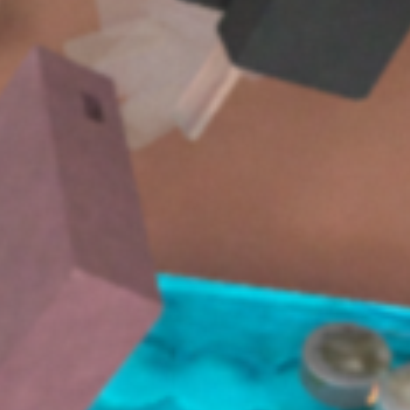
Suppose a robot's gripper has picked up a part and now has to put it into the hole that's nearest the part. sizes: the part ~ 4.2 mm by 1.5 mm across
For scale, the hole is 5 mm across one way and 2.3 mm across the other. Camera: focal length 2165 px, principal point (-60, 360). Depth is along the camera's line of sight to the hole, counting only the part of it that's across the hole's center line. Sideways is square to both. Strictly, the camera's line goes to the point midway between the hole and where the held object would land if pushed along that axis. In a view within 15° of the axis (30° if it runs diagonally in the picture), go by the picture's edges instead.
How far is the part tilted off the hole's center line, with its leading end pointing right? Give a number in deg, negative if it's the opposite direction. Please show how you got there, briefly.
Leading end at (183, 127)
10 mm back along its center line: (233, 52)
If it were straight, that would be at (237, 54)
The difference has a component of 4.1 px left
At about 9.86 px/mm, that's 4.1 / 9.86 = 0.4 mm
Its tail end leans asin(0.4 / 10) = 2° that way, so its leading end points right
Final answer: 2
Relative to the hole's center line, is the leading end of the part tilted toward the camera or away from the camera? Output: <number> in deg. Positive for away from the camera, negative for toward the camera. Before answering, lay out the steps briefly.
If it were straight, the part would be seen about 67° from end-on
It's seen about 66° from end-on
Its tail end leans 67 - 66 = 1° toward the camera, so its leading end points away from the camera
Final answer: 1
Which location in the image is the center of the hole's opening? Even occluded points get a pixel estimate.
(92, 107)
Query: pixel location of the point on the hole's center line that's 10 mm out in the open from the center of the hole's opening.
(144, 34)
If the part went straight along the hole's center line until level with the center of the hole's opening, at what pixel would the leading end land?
(163, 155)
